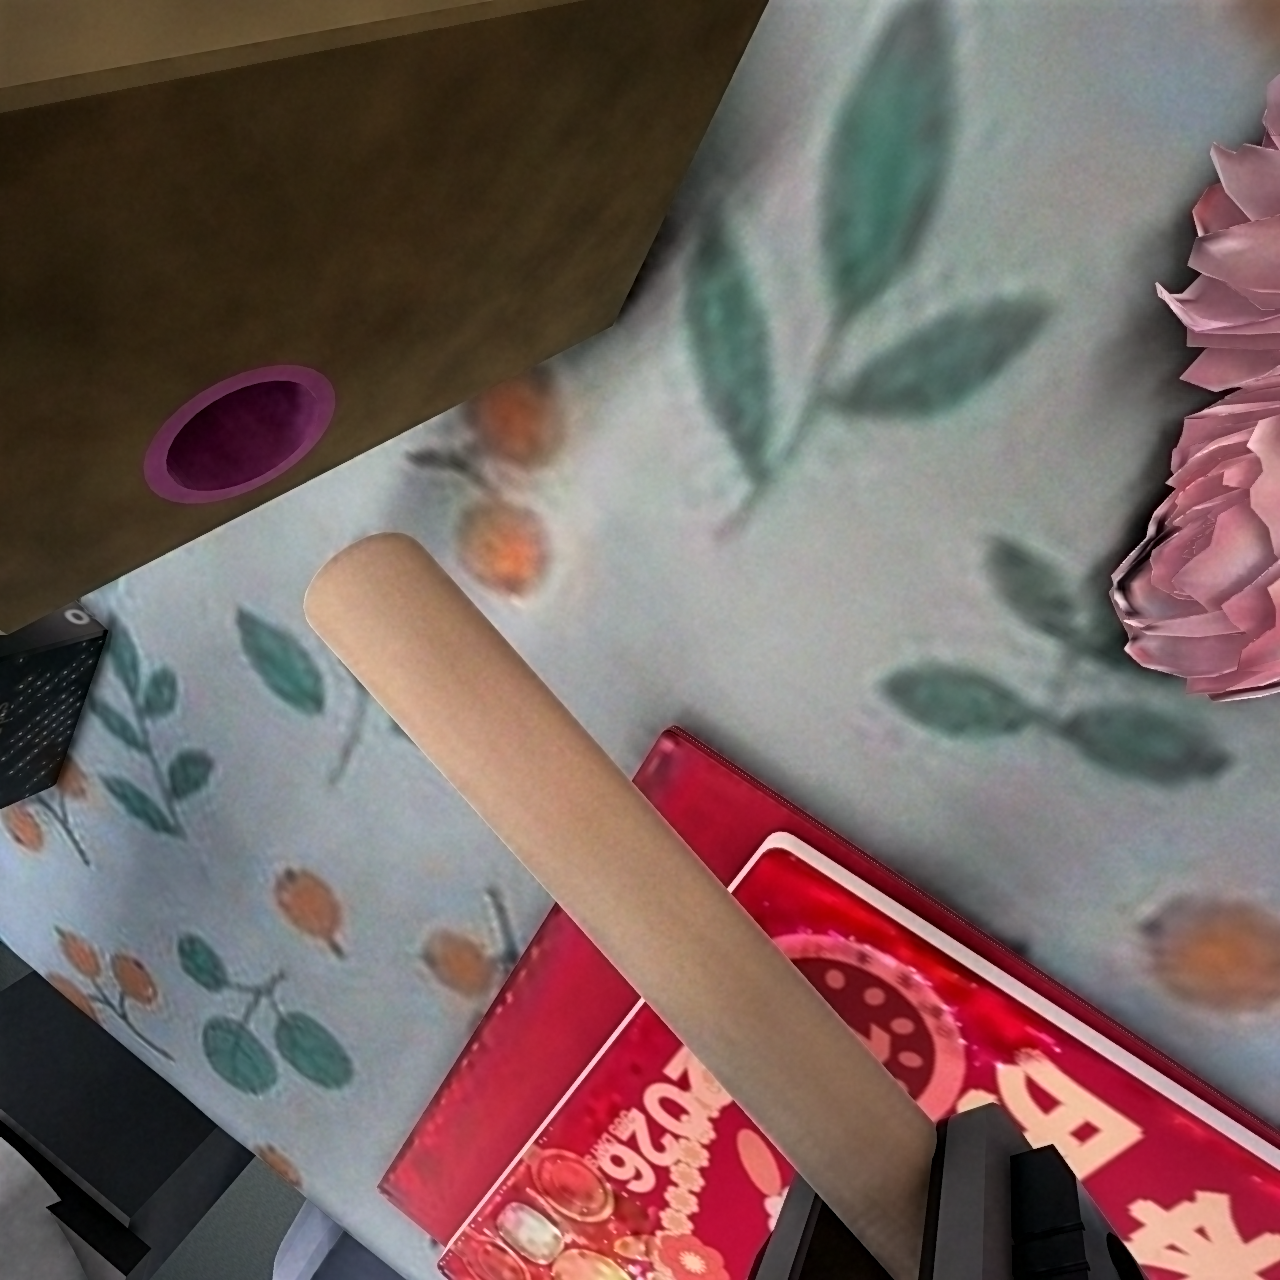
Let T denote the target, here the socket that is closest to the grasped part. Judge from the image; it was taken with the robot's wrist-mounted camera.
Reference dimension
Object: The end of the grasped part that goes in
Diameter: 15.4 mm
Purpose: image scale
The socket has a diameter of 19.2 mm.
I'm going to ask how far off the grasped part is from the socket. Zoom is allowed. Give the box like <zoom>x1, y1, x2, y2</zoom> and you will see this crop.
<zoom>120, 200, 910, 990</zoom>
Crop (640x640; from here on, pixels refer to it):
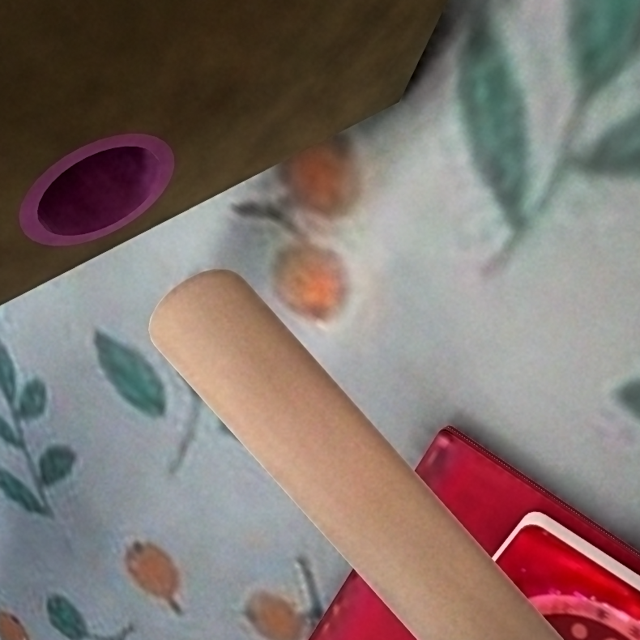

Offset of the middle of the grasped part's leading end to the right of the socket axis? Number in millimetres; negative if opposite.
-0.2

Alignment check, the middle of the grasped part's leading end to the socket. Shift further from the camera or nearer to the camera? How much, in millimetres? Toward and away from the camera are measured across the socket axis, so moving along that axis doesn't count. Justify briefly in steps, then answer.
Leading end at (180, 289), socket at (103, 193)
Gap along the axis ≈ 19.9 mm
Pushed straight in, it lands at (91, 180)
Its miss has a component of 17.2 px nearer to the camera
Scale that way ≈ 3.9 px/mm
Offset = 17.2 / 3.9 = 4.4 mm
So: Further, 4.4 mm
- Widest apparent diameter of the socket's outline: 134 px
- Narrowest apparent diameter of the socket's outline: 71 px
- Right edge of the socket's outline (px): (158, 159)
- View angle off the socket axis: 61°
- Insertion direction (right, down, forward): [-0.63, -0.77, -0.02]
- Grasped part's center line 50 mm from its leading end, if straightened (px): (402, 557)
